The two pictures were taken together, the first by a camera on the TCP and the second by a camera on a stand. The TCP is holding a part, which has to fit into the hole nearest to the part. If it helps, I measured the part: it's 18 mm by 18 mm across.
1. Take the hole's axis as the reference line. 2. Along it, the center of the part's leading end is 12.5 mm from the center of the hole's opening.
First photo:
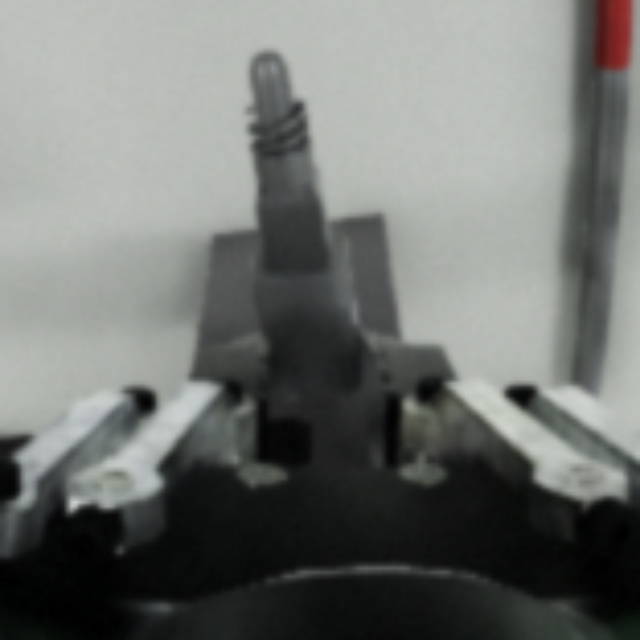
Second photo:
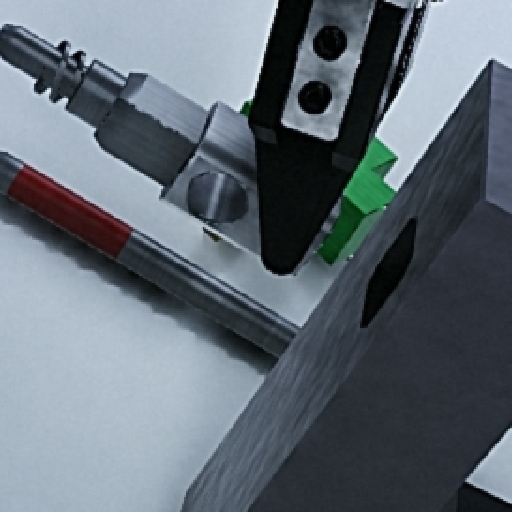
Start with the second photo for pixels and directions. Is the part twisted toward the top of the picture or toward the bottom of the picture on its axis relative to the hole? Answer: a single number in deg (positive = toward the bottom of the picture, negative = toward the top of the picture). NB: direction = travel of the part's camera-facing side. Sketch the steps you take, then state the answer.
Across its leading end, its midline runs from (293, 259) to (344, 197)
Matched to the hole, that would run from (293, 259) to (344, 196)
So it's rolled about 1° toward the bottom of the picture
=> 1
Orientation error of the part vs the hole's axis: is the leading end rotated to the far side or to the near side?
Far side
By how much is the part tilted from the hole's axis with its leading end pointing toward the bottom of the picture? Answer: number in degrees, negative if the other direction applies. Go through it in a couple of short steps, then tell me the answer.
Leading end at (318, 228)
50 mm back along its center line: (90, 90)
If it were straight, that would be at (82, 104)
The difference has a component of 15.9 px toward the top of the picture
At about 5.44 px/mm, that's 15.9 / 5.44 = 2.9 mm
Its rear end leans asin(2.9 / 50) = 3° that way, so its leading end points toward the bottom of the picture
=> 3
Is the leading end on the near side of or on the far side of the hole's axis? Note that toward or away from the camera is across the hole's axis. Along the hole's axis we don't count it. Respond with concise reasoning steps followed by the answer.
The second photo: leading end at (318, 228), hole at (389, 271)
The first photo: leading end at (318, 371), hole at (265, 446)
Let g be the gap along the axis, d the offset away from the second photo's camera, and s the offset downward in the second photo
s ≈ -1.0 mm
In the second photo it looks 15.4 mm out along the axis: 0.97 g + 0.23 d = 15.4
In the first photo it looks 13.2 mm across the axis (right is positive): 0.9 d - 0.43 s = 13.2
Solving: g = 12.5 mm, d = 14.2 mm
=> Far side
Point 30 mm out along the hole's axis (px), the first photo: (242, 323)
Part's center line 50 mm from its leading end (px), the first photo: (282, 154)
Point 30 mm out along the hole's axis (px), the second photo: (242, 194)
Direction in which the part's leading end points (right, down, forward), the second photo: [0.84, 0.52, 0.15]
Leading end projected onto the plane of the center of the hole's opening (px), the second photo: (376, 259)
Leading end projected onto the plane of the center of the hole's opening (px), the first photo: (325, 420)
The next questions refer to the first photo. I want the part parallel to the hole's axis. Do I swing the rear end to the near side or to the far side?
Far side
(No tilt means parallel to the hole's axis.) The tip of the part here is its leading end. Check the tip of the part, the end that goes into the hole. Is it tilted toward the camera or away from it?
Away from it
